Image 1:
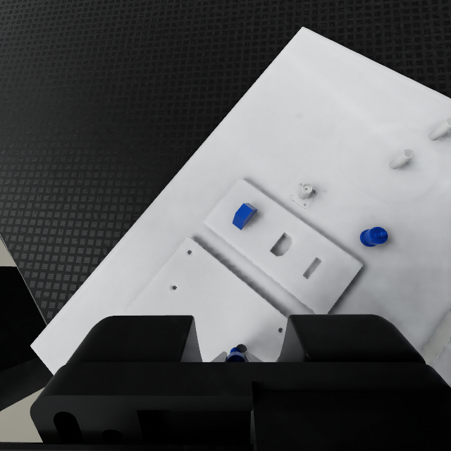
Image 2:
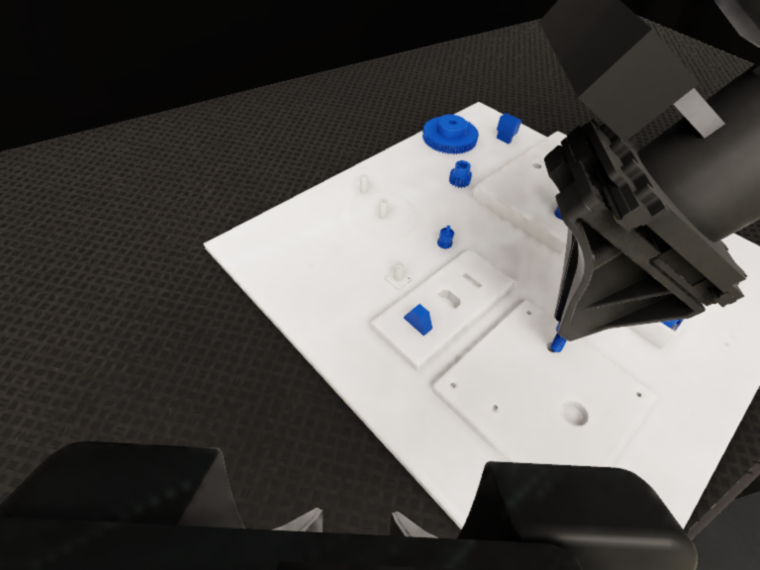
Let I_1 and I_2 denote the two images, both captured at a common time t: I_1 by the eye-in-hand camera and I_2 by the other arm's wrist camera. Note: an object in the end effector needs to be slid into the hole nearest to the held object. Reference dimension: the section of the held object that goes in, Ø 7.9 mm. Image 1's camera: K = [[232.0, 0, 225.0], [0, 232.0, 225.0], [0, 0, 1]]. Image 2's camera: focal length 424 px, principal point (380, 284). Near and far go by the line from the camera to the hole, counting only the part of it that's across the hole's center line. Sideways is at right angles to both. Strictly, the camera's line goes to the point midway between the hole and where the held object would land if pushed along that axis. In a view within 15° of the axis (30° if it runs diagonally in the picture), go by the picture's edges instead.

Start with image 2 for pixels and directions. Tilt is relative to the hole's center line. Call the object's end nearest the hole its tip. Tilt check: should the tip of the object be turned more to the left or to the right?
left
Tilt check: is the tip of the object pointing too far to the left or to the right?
right
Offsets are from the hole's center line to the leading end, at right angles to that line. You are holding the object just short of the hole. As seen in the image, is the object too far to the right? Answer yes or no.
Yes
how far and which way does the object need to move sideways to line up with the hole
2.4 mm left
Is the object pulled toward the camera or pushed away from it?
pulled
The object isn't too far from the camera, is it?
No, it isn't.
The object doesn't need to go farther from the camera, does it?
Yes, it does.
